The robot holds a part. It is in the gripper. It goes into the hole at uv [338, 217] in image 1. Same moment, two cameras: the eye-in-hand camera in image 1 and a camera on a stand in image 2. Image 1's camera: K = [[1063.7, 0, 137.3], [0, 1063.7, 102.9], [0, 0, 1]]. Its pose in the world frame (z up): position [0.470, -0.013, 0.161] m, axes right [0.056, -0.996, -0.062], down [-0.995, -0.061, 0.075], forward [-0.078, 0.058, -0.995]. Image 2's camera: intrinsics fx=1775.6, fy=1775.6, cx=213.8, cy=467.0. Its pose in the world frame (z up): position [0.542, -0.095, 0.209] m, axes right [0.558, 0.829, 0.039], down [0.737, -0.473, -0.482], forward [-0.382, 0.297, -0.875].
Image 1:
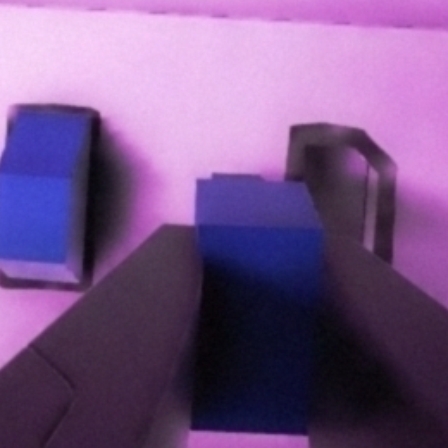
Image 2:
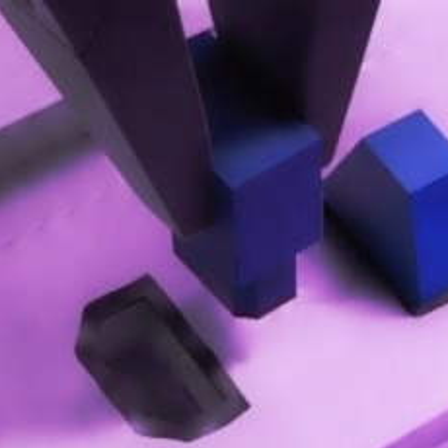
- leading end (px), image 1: (241, 240)
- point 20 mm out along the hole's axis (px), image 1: (361, 251)
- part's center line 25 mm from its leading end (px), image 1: (254, 324)
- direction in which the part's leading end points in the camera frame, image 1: [0.04, -0.20, 0.98]
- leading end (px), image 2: (229, 269)
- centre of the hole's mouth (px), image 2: (152, 364)
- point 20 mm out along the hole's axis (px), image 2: (153, 268)
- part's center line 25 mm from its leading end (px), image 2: (219, 118)
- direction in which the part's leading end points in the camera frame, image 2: [0.05, 0.56, 0.83]
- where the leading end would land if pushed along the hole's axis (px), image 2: (226, 306)
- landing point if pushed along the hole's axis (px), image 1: (238, 228)

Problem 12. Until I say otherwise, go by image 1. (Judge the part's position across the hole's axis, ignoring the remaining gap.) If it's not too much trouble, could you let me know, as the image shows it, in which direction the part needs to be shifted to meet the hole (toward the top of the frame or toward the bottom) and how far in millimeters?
Toward the top of the frame, 1.5 mm

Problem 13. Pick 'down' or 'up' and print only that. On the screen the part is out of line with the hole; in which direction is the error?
down

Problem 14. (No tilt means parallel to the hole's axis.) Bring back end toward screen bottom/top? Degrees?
Toward screen top, 7°

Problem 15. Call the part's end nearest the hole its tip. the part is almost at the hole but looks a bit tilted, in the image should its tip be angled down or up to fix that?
its tip should be angled down.

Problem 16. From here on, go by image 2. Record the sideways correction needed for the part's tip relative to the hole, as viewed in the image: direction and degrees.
Left, 5°

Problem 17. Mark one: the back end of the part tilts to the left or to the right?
left
